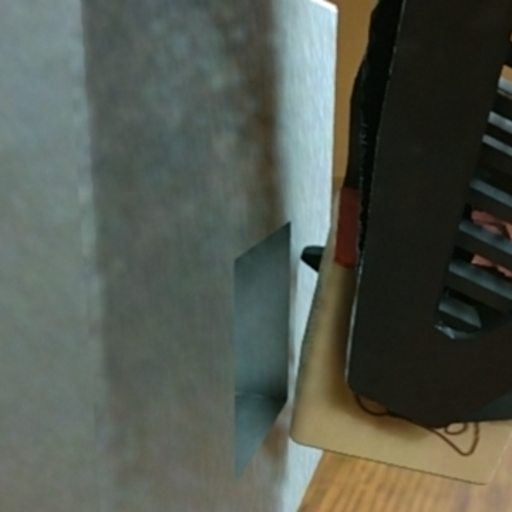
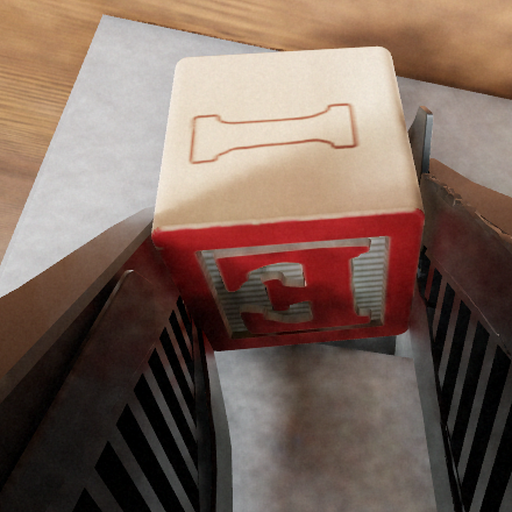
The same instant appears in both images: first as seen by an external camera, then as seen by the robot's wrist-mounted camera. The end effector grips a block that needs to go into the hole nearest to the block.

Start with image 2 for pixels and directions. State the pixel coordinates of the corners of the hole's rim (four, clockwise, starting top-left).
[260, 164], [426, 195], [414, 358], [224, 329]
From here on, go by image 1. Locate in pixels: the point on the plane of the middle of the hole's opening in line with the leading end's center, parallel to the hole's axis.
[273, 305]
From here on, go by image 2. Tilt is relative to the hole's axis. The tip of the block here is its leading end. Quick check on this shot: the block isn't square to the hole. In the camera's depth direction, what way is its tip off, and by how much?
Toward the camera, 10°
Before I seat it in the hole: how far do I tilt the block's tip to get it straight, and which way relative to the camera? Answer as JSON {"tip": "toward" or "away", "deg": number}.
{"tip": "away", "deg": 10}
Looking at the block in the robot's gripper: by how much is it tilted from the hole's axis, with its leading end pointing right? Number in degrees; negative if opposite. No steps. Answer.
+12
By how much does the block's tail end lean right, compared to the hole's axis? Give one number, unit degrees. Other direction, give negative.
-12
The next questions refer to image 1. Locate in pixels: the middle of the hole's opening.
[265, 342]
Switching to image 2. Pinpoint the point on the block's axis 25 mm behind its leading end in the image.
[289, 152]
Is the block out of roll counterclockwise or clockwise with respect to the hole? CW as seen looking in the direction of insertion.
Counterclockwise
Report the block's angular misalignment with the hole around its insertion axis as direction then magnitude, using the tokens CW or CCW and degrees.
CCW 11
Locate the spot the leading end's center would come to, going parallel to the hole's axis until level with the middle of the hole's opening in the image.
[301, 275]
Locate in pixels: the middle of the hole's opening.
[333, 256]
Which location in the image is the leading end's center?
[304, 261]
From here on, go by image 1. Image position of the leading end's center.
[314, 308]
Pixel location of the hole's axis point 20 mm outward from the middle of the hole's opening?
[401, 354]
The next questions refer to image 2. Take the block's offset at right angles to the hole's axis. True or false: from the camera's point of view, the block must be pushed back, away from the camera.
True
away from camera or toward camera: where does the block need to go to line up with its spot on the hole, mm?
away from camera, 4.9 mm
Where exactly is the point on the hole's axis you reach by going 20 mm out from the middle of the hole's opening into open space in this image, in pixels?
[350, 205]
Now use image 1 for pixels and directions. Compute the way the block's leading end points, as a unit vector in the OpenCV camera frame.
[-0.97, -0.21, 0.09]
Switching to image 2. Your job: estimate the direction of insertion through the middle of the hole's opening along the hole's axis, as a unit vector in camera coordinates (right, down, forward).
[-0.17, 0.40, 0.90]
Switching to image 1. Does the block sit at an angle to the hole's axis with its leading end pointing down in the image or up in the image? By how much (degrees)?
Up, 7°
